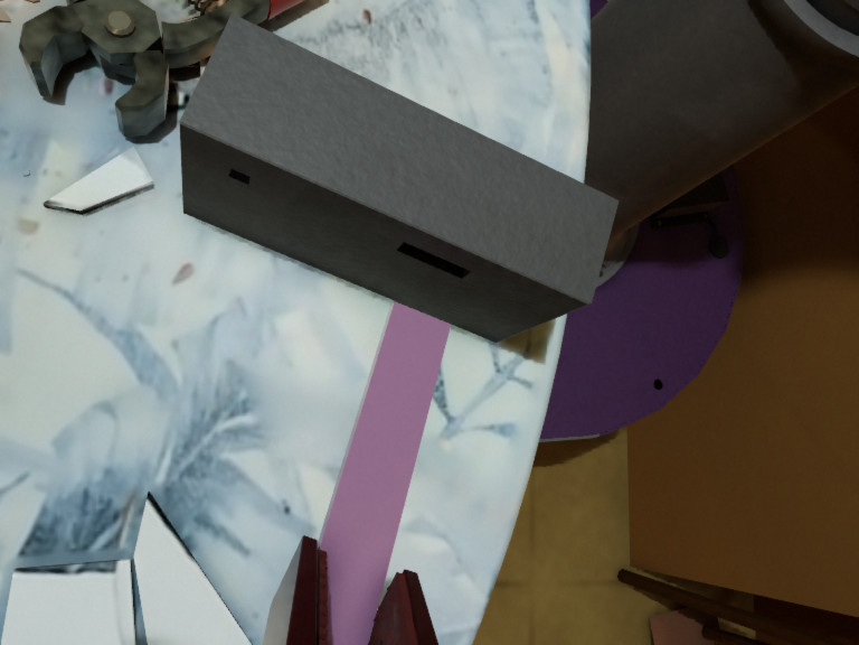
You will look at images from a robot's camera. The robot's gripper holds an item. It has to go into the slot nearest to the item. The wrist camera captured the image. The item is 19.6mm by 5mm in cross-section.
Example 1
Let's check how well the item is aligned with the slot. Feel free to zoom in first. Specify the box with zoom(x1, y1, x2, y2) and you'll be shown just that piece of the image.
zoom(220, 190, 590, 560)
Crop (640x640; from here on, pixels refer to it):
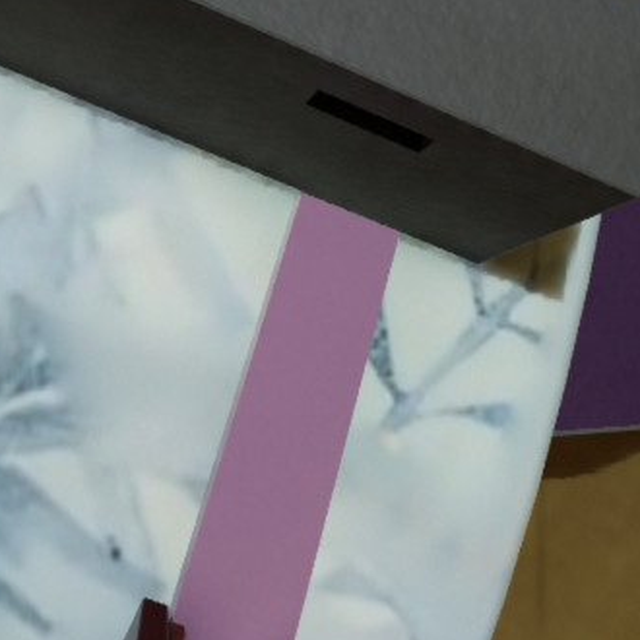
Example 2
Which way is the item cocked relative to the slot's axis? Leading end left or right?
Left
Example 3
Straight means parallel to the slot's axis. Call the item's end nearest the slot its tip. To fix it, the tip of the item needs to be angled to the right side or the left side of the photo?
It needs to be angled to the right side.
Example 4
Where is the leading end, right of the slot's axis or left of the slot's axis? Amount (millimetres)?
1.7 mm right
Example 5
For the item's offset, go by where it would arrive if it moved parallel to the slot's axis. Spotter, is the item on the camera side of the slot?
No
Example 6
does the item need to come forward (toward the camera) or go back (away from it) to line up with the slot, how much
forward, 3.3 mm
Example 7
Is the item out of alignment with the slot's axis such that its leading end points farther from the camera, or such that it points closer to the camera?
Farther
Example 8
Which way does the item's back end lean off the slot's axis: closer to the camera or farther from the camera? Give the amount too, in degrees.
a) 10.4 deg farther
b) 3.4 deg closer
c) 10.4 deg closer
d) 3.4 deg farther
c
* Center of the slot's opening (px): (370, 122)
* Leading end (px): (346, 217)
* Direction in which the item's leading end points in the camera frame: [0.24, -0.86, 0.45]
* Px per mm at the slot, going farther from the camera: 2.0
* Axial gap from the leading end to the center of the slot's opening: 17.8 mm
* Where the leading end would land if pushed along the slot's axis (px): (376, 131)
